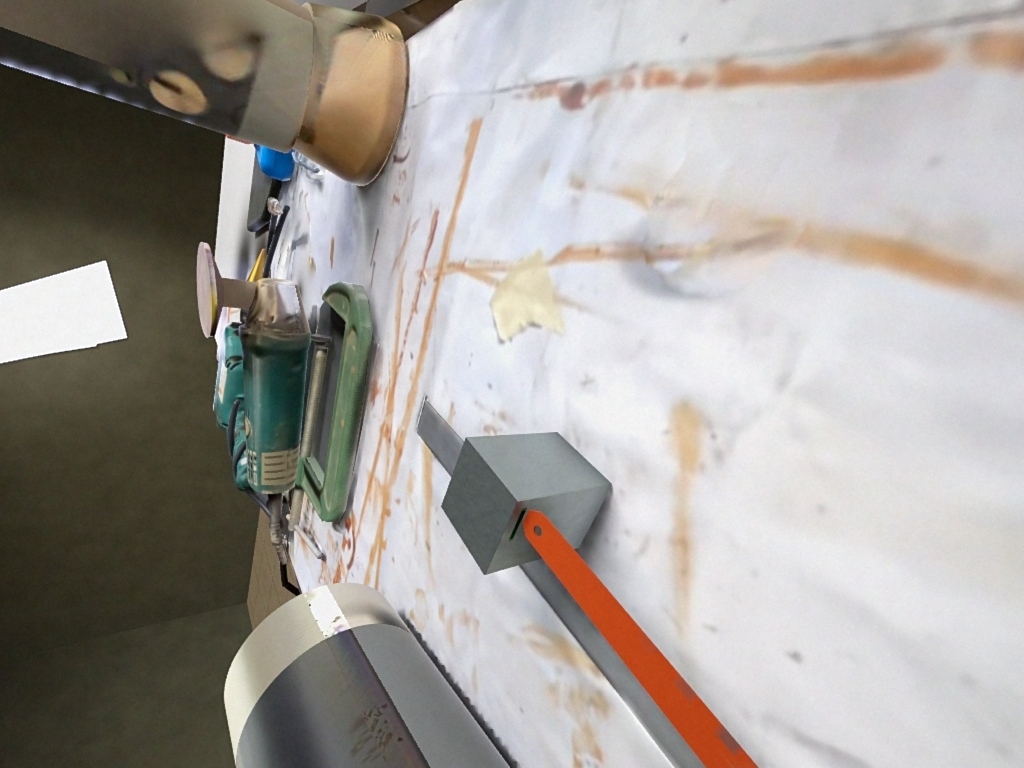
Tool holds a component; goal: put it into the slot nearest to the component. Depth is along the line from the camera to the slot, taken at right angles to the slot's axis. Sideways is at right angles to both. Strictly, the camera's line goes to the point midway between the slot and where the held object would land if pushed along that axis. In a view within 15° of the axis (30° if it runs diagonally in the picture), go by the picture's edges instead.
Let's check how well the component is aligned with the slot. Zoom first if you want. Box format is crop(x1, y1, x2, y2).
crop(480, 460, 650, 630)
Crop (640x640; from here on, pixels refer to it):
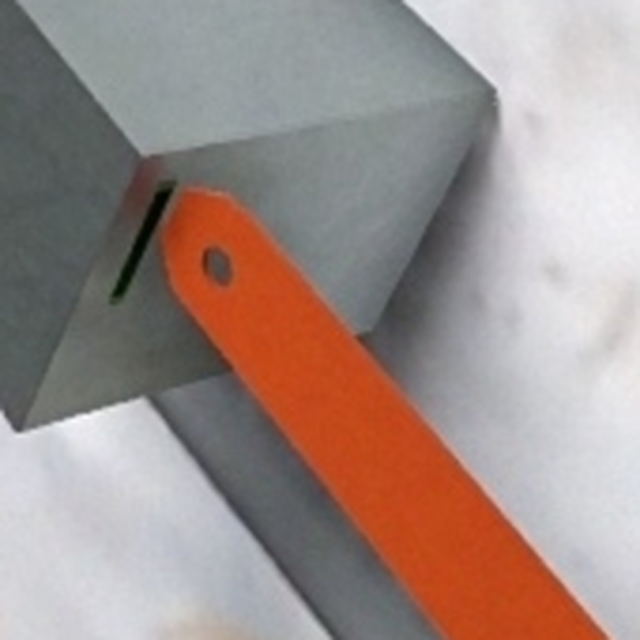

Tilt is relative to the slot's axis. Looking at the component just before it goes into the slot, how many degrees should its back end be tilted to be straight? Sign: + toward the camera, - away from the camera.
+5°

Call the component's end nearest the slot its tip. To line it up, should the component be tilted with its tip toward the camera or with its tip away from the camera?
Tilt it 5° with its tip away from the camera.

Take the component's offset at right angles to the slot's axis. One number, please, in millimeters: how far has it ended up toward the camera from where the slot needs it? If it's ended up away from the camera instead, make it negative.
+3 mm

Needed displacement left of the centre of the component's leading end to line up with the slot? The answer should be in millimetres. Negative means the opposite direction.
+4

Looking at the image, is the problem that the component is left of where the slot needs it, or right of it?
It's right of it.

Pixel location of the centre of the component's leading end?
(175, 211)

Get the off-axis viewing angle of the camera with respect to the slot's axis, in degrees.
60°

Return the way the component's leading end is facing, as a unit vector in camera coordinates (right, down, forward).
[-0.57, -0.55, 0.61]

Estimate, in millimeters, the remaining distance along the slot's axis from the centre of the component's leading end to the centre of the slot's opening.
2 mm

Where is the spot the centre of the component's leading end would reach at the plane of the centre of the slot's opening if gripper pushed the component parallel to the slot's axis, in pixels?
(165, 199)
